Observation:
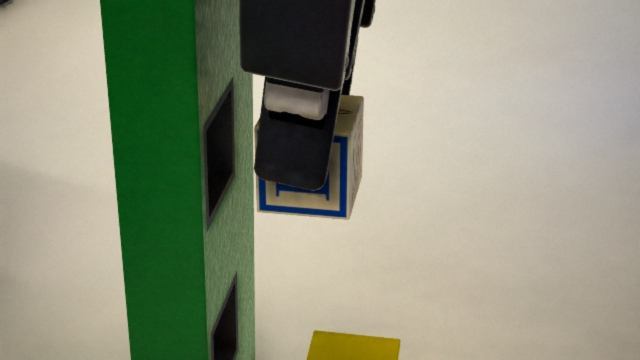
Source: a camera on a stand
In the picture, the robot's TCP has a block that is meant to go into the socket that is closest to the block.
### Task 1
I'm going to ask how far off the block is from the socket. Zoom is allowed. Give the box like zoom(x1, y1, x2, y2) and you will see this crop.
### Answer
zoom(180, 0, 430, 250)
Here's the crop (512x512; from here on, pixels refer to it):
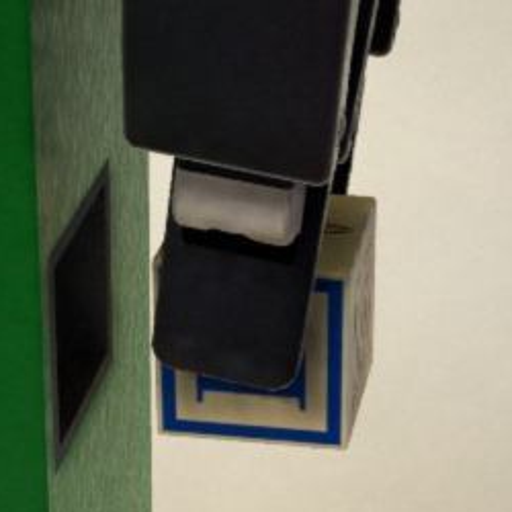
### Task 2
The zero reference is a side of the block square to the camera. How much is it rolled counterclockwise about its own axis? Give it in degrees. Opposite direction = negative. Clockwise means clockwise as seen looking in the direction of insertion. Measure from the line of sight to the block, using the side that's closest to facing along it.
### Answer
+26
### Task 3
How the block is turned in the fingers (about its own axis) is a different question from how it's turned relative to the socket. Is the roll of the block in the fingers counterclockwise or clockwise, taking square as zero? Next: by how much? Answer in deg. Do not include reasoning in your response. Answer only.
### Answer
0°
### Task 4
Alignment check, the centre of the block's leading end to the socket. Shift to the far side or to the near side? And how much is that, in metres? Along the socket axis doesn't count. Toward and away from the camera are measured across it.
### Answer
Near side, 0.005 m
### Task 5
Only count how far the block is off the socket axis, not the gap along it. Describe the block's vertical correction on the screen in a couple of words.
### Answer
Move it down
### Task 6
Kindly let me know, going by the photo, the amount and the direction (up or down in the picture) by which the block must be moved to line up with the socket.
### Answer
Down, 2 mm
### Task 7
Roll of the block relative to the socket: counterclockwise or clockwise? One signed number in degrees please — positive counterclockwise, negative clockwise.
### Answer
-2
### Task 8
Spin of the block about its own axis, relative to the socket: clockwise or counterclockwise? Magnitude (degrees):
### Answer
Clockwise, 2°
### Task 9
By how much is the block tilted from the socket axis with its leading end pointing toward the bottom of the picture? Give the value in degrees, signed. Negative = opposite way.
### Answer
+1
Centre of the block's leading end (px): (175, 307)
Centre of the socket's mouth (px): (82, 312)
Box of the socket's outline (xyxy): [53, 182, 107, 447]
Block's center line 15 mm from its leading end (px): (270, 314)
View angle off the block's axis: 78°
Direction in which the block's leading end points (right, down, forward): [-0.99, -0.08, 0.15]
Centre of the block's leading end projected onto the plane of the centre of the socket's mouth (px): (91, 298)
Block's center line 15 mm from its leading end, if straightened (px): (270, 316)
